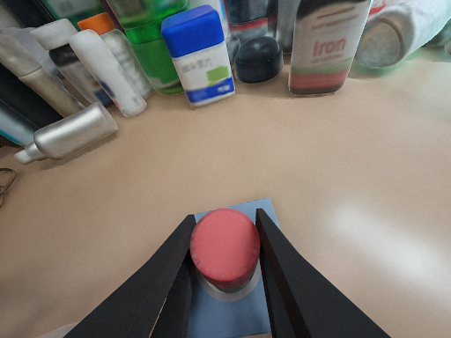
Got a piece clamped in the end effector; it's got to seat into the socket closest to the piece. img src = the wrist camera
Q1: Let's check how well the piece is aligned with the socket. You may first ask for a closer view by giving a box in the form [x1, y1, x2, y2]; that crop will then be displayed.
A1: [170, 190, 310, 330]
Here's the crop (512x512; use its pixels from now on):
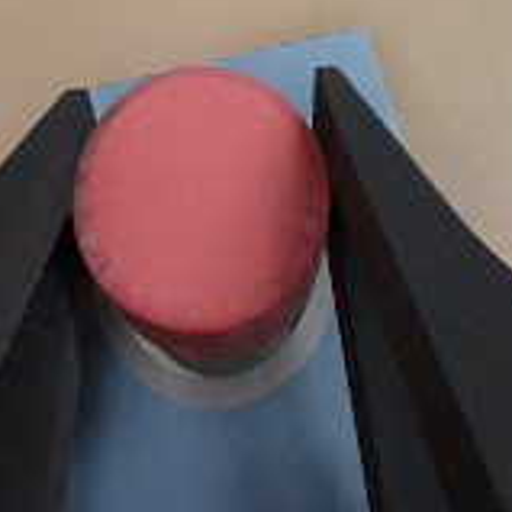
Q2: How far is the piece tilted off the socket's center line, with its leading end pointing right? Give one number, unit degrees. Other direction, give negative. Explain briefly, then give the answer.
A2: Leading end at [208, 221]
10 mm back along its center line: [202, 198]
If it were straight, that would be at [191, 205]
The difference has a component of 11.4 px right
At about 7.55 px/mm, that's 11.4 / 7.55 = 1.5 mm
Its back end leans asin(1.5 / 10) = 9° that way, so its leading end points left
=> -9
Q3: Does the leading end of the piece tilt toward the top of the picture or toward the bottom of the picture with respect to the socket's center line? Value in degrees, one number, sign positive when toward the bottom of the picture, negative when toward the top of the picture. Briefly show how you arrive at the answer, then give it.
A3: Leading end at [208, 221]
10 mm back along its center line: [202, 198]
If it were straight, that would be at [191, 205]
The difference has a component of 6.1 px toward the top of the picture
At about 8.31 px/mm, that's 6.1 / 8.31 = 0.7 mm
Its back end leans asin(0.7 / 10) = 4° that way, so its leading end points toward the bottom of the picture
=> 4
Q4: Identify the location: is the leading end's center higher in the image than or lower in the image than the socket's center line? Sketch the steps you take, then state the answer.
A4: Leading end at [208, 221], socket at [210, 248]
Gap along the axis ≈ 15.7 mm
Pushed straight in, it lands at [229, 241]
Its miss has a component of 5.8 px toward the top of the picture
Scale that way ≈ 6.91 px/mm
Offset = 5.8 / 6.91 = 0.8 mm
=> higher
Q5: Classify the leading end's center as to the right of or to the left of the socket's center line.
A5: right
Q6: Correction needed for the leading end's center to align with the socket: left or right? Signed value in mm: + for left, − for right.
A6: 3.3
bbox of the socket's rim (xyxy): [110, 142, 316, 378]
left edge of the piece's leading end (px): [95, 221]
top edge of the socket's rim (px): [209, 142]
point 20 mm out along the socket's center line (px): [178, 222]
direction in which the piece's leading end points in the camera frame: [0.08, 0.66, 0.75]
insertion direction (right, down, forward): [0.23, 0.59, 0.78]
